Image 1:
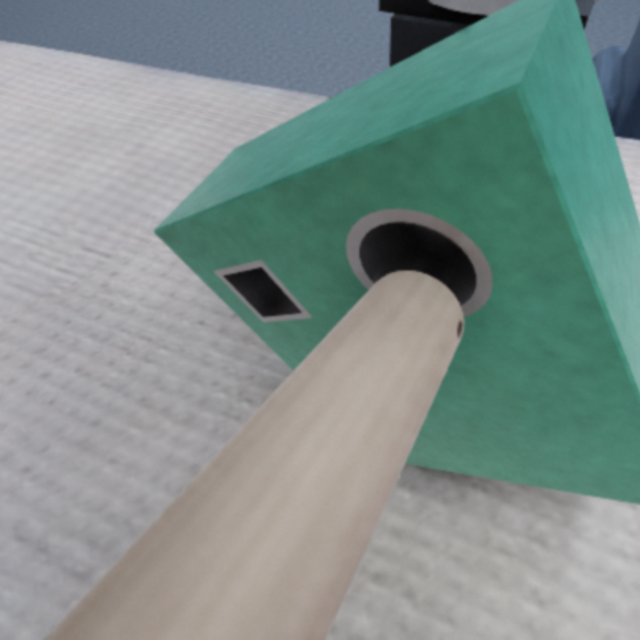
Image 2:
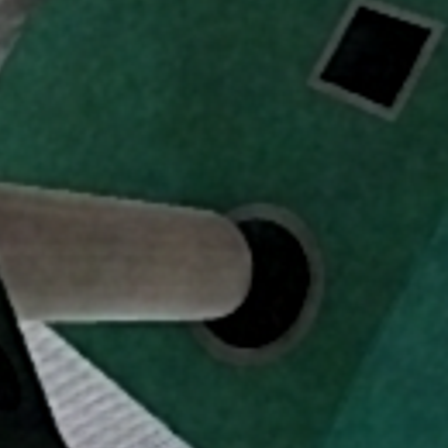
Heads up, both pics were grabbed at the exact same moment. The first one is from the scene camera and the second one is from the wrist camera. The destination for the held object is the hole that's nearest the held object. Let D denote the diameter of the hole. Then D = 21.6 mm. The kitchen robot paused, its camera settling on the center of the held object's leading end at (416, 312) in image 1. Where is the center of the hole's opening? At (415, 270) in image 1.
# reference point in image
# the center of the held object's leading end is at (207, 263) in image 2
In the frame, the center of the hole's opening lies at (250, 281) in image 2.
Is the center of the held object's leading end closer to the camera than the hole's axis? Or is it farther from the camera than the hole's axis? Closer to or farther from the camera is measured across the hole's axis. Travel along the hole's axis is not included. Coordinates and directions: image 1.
Farther

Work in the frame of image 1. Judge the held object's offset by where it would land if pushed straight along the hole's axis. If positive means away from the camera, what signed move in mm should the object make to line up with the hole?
-1 mm

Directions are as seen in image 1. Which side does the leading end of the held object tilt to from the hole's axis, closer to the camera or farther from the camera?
Farther
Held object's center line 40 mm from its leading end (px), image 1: (297, 492)
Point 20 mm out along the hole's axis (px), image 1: (372, 361)
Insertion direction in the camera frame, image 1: [0.40, -0.73, 0.55]
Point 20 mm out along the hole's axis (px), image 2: (179, 235)
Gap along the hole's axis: 7 mm
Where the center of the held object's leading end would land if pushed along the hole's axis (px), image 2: (232, 279)
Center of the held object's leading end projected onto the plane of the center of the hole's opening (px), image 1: (430, 281)

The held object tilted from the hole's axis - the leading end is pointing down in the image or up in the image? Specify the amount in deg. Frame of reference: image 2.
Up, 11°

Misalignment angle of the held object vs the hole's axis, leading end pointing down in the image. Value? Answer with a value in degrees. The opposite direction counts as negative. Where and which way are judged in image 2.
-11

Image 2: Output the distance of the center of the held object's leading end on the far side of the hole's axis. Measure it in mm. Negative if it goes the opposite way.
+3

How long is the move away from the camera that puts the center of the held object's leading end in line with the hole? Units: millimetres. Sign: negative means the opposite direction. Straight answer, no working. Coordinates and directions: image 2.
-3
